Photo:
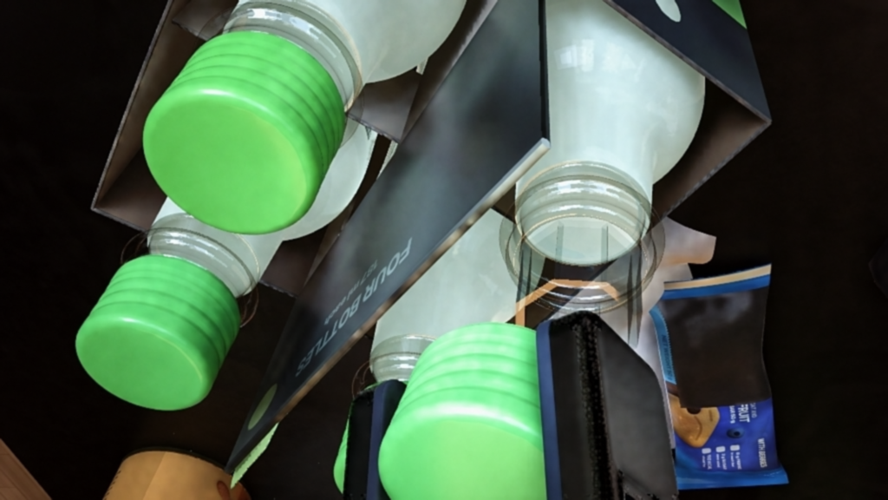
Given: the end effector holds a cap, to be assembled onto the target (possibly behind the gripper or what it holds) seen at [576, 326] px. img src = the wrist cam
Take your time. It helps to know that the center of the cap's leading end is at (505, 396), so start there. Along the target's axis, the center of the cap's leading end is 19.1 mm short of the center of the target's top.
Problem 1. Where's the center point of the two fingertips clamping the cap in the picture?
(501, 382)
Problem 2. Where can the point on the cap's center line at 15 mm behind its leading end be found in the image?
(481, 476)
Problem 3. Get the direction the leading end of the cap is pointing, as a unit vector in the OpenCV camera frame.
[0.25, -0.50, 0.83]
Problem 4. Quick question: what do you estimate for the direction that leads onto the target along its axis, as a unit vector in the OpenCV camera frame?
[0.16, -0.65, 0.74]
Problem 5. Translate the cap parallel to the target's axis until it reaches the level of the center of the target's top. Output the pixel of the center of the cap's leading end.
(517, 298)
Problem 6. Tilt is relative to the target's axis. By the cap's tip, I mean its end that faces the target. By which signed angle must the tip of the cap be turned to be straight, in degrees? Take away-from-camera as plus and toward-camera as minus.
-10°
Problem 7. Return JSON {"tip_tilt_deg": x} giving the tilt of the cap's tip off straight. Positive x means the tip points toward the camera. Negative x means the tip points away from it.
{"tip_tilt_deg": -10}
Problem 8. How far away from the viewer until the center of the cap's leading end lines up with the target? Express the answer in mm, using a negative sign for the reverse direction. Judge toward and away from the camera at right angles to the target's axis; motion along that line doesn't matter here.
5
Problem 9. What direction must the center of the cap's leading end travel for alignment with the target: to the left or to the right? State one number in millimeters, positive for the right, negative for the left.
9
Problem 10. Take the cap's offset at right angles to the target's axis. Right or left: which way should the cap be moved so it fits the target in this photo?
right
